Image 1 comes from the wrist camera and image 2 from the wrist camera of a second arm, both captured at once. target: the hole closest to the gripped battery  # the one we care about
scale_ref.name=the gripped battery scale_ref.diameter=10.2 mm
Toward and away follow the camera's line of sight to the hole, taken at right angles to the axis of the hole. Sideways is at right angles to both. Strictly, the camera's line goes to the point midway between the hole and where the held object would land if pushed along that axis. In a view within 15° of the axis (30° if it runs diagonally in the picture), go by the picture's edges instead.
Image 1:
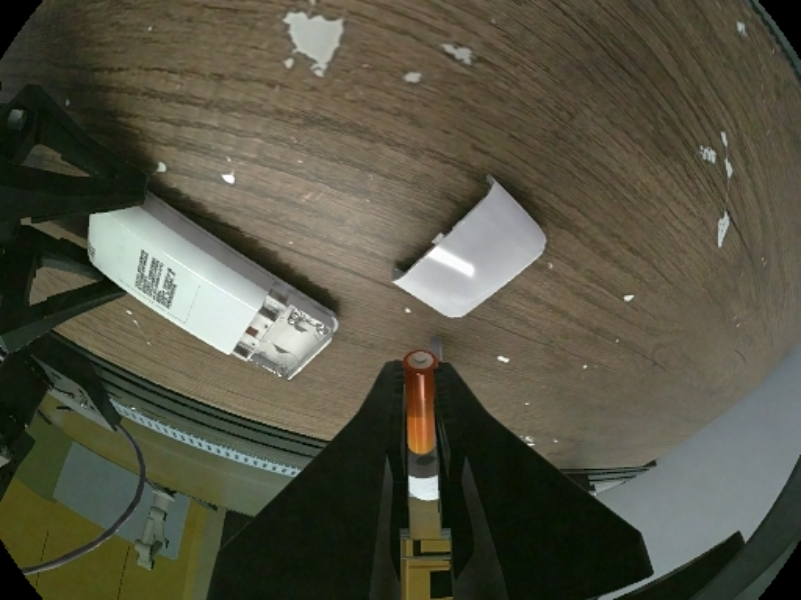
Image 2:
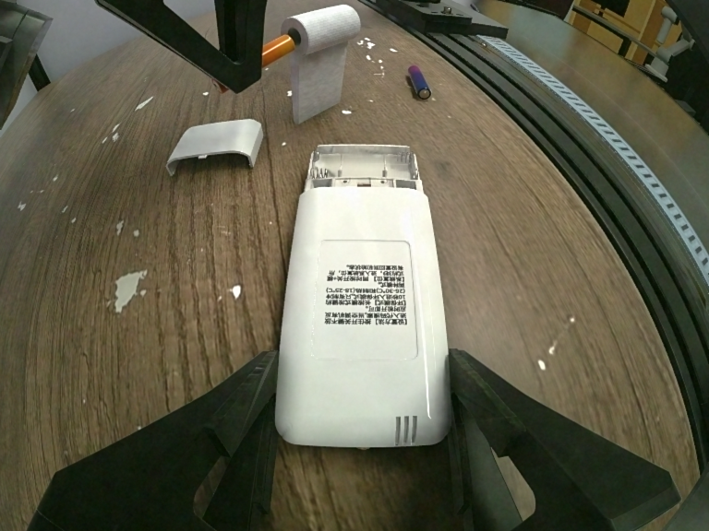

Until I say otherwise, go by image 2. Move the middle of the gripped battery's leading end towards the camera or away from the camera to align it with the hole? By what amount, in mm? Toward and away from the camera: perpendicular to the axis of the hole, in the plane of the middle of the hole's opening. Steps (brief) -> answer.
Image 2: leading end at x=289, y=42, hole at x=294, y=37
Image 1: leading end at x=421, y=443, hole at x=423, y=451
Let g be the gap along the axis, d the offset away from image 2's camera, and s the offset downward in image 2
s ≈ 1.9 mm
In image 2 it looks 3.0 mm out along the axis: 0.81 g + 0.58 d = 3.0
In image 1 it looks -0.1 mm across the axis (right is positive): 0.98 d - 0.21 s = -0.1
Solving: g = 3.5 mm, d = 0.3 mm
Answer: towards, 0.3 mm
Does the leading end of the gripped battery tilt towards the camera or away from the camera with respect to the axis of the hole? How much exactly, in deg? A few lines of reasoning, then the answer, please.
Leading end at x=289, y=42
30 mm back along its center line: x=240, y=71
If it were straight, that would be at x=239, y=62
The difference has a component of 3.7 px away from the camera
At about 0.92 px/mm, that's 3.7 / 0.92 = 4.0 mm
Its tail end leans asin(4.0 / 30) = 8° that way, so its leading end points towards the camera
Answer: towards, 8°
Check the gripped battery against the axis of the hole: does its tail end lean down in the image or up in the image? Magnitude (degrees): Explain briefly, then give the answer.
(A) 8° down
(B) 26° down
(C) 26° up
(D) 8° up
Leading end at x=289, y=42
30 mm back along its center line: x=240, y=71
If it were straight, that would be at x=239, y=62
The difference has a component of 8.5 px down in the image
At about 1.96 px/mm, that's 8.5 / 1.96 = 4.3 mm
Its tail end leans asin(4.3 / 30) = 8° that way, so its leading end points up in the image
Answer: A
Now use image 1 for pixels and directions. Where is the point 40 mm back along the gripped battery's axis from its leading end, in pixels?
x=420, y=368
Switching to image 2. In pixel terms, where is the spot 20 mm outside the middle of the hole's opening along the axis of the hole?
x=261, y=48
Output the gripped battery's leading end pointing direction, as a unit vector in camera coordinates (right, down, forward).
[0.71, -0.67, 0.19]
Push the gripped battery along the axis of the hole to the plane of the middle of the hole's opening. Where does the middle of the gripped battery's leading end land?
x=294, y=40
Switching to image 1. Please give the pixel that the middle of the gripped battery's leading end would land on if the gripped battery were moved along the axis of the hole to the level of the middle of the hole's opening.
x=422, y=447
